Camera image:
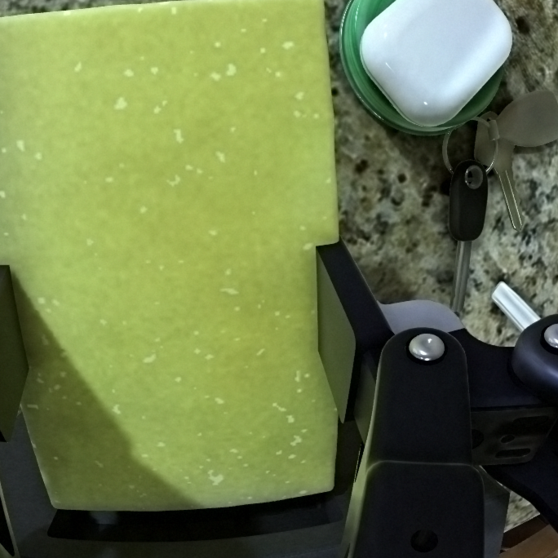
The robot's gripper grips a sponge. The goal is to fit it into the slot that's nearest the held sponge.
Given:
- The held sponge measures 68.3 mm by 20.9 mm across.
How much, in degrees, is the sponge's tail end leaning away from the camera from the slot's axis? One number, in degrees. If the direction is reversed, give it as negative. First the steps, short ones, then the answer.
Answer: If it were straight, the sponge would be seen about 56° from end-on
It's seen about 45° from end-on
Its tail end leans 56 - 45 = 11° nearer to the camera, so its leading end points further from the camera
Answer: -11
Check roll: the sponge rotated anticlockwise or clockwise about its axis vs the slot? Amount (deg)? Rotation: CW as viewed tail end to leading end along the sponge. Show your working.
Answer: Across its leading end, its midline runs from (59, 485) to (325, 467)
Matched to the slot, that would run from (60, 484) to (325, 469)
So it's rolled about 1° anticlockwise
Answer: 1 degree anticlockwise
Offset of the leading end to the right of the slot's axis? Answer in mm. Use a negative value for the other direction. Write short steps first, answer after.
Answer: Leading end at (191, 485), slot at (193, 512)
Gap along the axis ≈ 9.3 mm
Pushed straight in, it lands at (195, 511)
Its miss has a component of 1.6 px to the right
Scale that way ≈ 3.92 px/mm
Offset = 1.6 / 3.92 = 0.4 mm
Answer: 0.4
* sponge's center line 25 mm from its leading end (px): (181, 412)
